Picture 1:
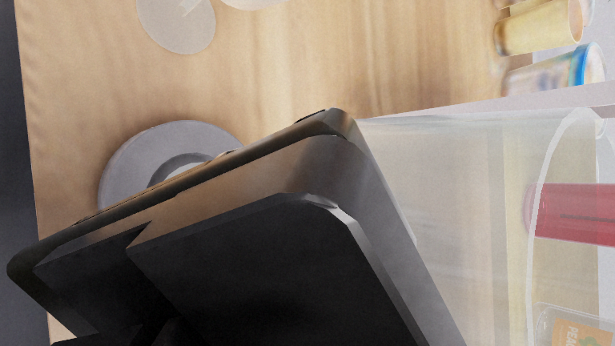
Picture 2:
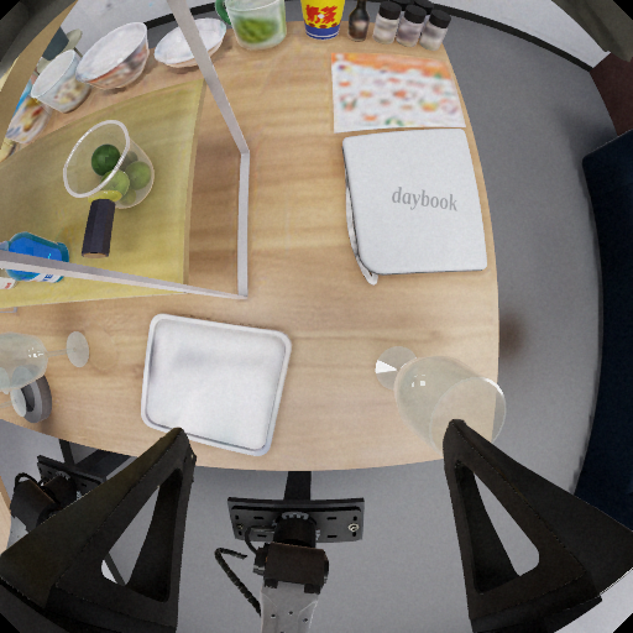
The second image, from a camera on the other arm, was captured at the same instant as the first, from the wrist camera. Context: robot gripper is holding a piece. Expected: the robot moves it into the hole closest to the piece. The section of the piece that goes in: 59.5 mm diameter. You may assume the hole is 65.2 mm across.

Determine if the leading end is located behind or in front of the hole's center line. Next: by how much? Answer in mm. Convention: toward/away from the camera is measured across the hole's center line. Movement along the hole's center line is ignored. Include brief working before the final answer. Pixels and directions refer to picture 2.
Picture 2: leading end at x=17, y=400, hole at x=25, y=395
Picture 1: leading end at x=202, y=209, hole at x=194, y=199
Let g be the gap along the axis, d the offset away from picture 2's camera, and s the offset downward in picture 2
s ≈ 5.8 mm
In picture 2 it looks 19.3 mm out along the axis: 0.85 g + 0.53 d = 19.3
In picture 1 it looks 5.3 mm across the axis (down is positive): -0.86 d + 0.51 s = 5.3
Solving: g = 24.4 mm, d = -2.7 mm
Final answer: In front, 2.7 mm
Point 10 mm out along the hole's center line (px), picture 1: x=200, y=200
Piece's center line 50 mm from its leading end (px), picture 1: x=238, y=214
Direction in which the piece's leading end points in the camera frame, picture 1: [-0.62, 0.02, 0.79]
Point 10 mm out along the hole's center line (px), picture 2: x=21, y=396
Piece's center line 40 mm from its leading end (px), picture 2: x=2, y=405
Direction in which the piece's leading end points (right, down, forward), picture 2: [0.02, -0.02, 1.00]
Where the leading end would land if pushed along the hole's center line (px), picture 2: x=27, y=397
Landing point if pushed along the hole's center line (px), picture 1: x=188, y=206
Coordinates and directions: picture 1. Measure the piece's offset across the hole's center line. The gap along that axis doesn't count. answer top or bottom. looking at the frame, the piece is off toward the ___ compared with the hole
bottom
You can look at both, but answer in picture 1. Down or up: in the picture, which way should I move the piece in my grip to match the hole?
up
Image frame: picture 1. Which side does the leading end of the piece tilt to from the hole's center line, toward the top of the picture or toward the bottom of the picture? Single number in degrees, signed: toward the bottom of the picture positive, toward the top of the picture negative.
1
